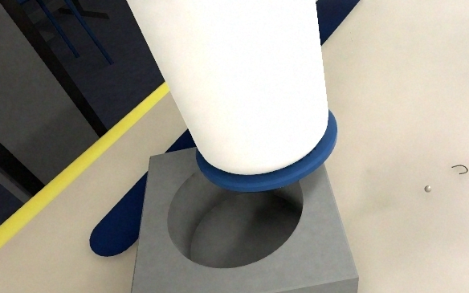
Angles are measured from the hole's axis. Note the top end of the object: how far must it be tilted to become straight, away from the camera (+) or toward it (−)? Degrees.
-6°
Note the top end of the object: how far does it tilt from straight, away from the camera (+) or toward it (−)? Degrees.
6°
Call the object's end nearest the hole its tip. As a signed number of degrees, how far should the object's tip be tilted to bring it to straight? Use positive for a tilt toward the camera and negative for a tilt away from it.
-6°
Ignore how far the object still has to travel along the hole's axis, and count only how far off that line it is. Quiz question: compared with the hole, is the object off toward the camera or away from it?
Away from it
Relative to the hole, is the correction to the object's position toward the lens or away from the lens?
Toward the lens
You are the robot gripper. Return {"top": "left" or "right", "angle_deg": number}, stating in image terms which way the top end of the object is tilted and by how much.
{"top": "left", "angle_deg": 2}
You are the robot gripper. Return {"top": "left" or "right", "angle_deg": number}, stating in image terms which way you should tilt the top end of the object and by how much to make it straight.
{"top": "right", "angle_deg": 2}
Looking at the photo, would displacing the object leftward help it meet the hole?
Yes
